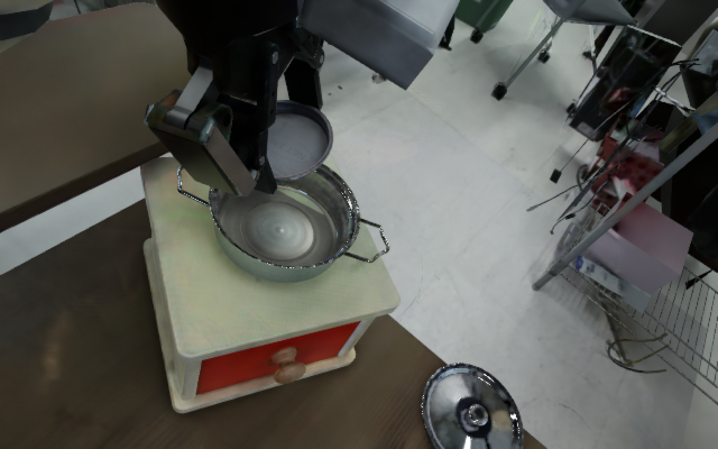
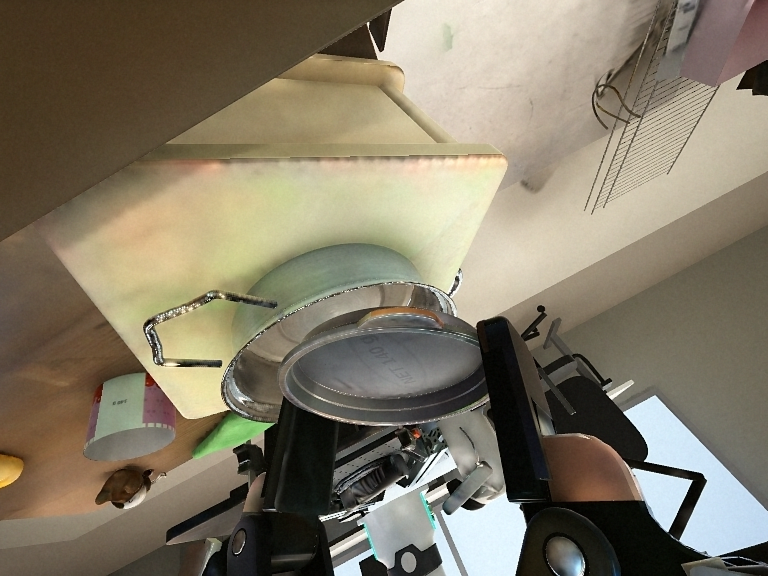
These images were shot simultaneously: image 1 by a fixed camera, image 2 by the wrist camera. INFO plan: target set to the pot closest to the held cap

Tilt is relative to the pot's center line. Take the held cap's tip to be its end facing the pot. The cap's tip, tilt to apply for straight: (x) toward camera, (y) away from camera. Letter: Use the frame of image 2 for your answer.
x
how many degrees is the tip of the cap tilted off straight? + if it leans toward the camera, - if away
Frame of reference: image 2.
-5°
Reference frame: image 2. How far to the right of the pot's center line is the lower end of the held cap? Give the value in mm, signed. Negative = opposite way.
13.2
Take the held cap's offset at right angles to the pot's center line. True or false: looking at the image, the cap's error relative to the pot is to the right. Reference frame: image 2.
True
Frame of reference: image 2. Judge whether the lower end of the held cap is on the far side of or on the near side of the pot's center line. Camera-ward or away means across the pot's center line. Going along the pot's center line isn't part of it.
Near side
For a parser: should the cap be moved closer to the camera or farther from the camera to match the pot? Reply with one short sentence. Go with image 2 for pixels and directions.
It should be moved farther from the camera.
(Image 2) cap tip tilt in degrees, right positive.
20
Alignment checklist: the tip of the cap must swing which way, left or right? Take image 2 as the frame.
left
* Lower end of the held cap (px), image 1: (283, 146)
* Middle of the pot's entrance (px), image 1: (288, 203)
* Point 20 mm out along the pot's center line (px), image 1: (295, 183)
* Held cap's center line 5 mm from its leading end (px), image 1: (282, 141)
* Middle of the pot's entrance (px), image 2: (353, 364)
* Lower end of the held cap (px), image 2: (391, 361)
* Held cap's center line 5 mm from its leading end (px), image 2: (392, 376)
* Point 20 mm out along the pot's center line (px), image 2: (369, 409)
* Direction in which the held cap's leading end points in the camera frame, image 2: [-0.02, -0.75, 0.66]
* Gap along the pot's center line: 19.0 mm
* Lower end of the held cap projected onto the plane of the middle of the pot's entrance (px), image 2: (370, 315)
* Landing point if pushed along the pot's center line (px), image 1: (278, 166)
